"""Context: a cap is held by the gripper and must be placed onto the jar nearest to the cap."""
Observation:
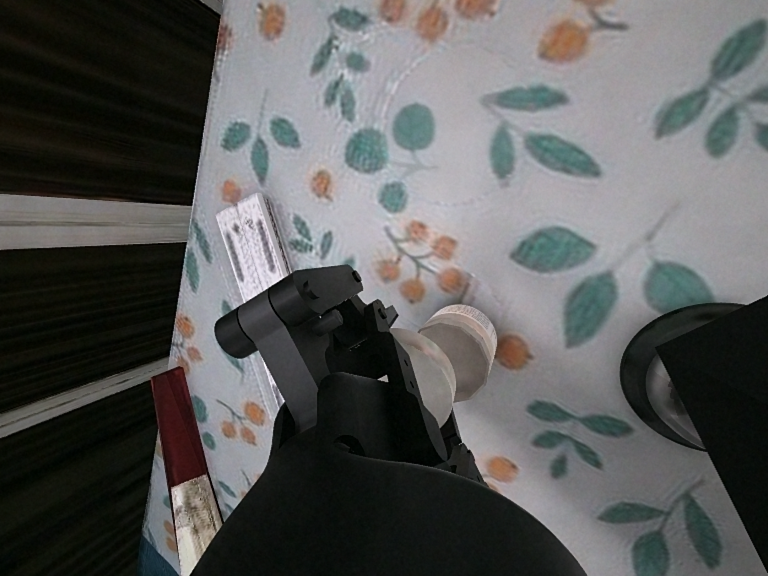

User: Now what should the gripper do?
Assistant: Tilt the cap's rear end 6° to the left and 8° toward the top of the picture, pivoting on its leading end. Move the cap 16 mm to the right and 3 mm toward the bottom of the picture. Then guide it straight on.
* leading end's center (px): (400,377)
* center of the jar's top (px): (445,363)
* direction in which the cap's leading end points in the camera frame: [0.30, -0.32, 0.90]
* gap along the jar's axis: 32 mm
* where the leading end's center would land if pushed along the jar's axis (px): (419,354)
